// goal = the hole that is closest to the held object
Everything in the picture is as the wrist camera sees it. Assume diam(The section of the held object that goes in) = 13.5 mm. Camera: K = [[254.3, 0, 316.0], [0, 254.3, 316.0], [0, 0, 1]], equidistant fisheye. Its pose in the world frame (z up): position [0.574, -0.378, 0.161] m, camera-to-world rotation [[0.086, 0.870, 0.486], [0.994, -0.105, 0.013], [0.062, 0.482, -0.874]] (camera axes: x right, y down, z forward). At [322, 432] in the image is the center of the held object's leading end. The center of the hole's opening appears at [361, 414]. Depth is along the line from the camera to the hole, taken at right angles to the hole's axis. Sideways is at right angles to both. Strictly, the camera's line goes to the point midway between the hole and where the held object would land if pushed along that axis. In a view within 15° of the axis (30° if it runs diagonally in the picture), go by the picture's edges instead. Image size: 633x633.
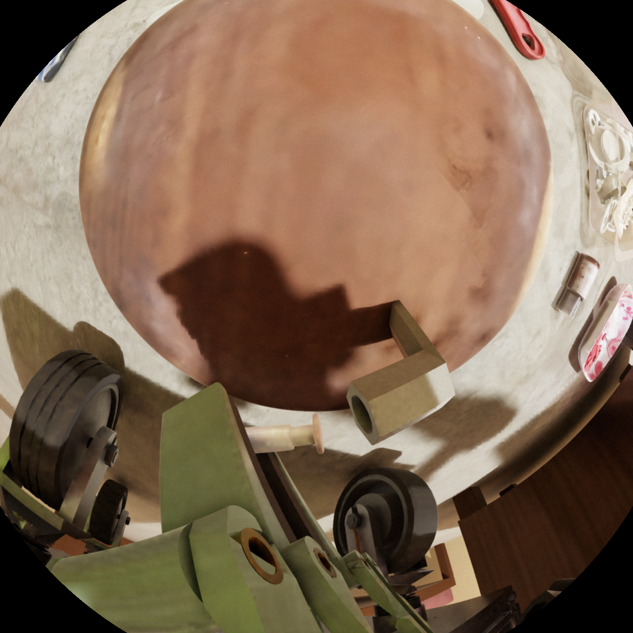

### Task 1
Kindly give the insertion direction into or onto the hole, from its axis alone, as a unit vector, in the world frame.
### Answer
[-0.04, 0.95, -0.30]
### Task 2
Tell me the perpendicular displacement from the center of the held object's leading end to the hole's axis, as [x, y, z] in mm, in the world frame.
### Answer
[1.5, -0.4, -1.6]
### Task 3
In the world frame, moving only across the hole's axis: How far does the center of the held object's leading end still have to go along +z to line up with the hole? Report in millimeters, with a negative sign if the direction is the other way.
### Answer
-1.6
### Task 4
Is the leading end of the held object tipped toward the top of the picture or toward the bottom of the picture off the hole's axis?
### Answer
down
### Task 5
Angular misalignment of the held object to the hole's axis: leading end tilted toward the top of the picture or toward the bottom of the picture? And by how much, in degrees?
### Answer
down, 13.4 degrees
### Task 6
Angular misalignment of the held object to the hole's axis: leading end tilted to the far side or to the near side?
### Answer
near side
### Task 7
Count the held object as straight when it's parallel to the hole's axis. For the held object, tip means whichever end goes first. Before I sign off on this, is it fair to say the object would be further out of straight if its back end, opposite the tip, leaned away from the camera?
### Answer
Yes
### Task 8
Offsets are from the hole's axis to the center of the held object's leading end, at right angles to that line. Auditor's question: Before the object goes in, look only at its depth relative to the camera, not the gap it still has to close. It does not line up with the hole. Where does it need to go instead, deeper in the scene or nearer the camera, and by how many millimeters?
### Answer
Deeper in the scene, 2.2 mm
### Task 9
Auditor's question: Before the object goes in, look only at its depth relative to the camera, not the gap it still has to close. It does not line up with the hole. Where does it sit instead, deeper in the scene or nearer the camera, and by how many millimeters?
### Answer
Nearer the camera, 2.2 mm
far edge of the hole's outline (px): [356, 417]
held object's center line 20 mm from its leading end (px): [262, 439]
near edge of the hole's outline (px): [367, 411]
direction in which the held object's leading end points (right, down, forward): [0.99, -0.17, -0.02]
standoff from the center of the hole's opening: 15.0 mm
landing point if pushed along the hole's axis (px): [363, 415]
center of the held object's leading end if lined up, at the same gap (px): [320, 431]
